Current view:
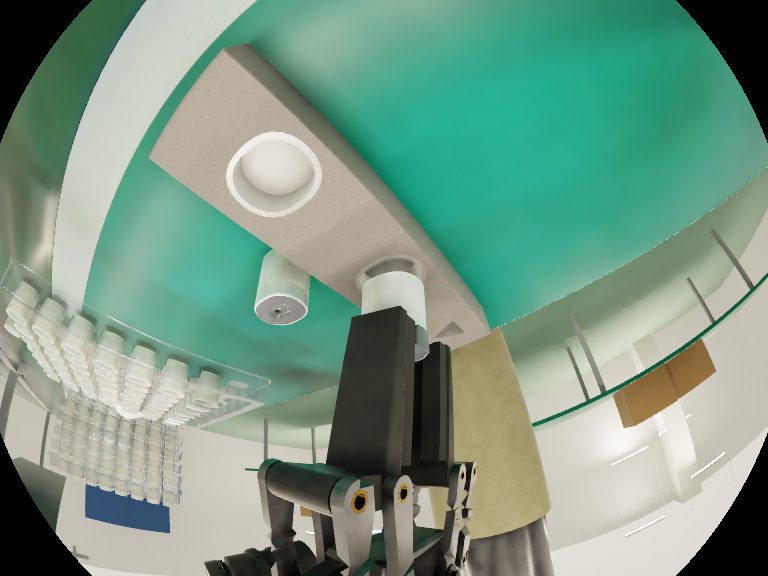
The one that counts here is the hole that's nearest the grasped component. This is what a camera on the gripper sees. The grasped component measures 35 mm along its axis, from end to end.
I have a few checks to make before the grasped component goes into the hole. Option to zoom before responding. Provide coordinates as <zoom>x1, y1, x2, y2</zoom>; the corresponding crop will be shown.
<zoom>320, 220, 440, 340</zoom>
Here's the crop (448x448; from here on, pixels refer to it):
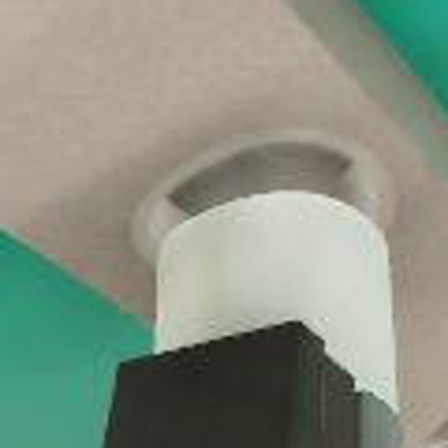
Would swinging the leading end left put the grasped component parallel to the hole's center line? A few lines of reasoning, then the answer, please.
Leading end at x=273, y=257
10 mm back along its center line: x=274, y=323
If it were straight, that would be at x=284, y=319
The difference has a component of 10.7 px left
At about 7.86 px/mm, that's 10.7 / 7.86 = 1.4 mm
Its back end leans asin(1.4 / 10) = 8° that way, so its leading end points right
=> Yes
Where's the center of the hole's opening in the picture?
x=265, y=221
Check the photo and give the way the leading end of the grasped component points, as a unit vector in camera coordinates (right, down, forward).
[0.01, -0.83, 0.55]
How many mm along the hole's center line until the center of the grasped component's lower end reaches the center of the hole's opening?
7.6 mm
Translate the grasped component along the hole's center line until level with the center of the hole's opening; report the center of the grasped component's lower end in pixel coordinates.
x=265, y=214
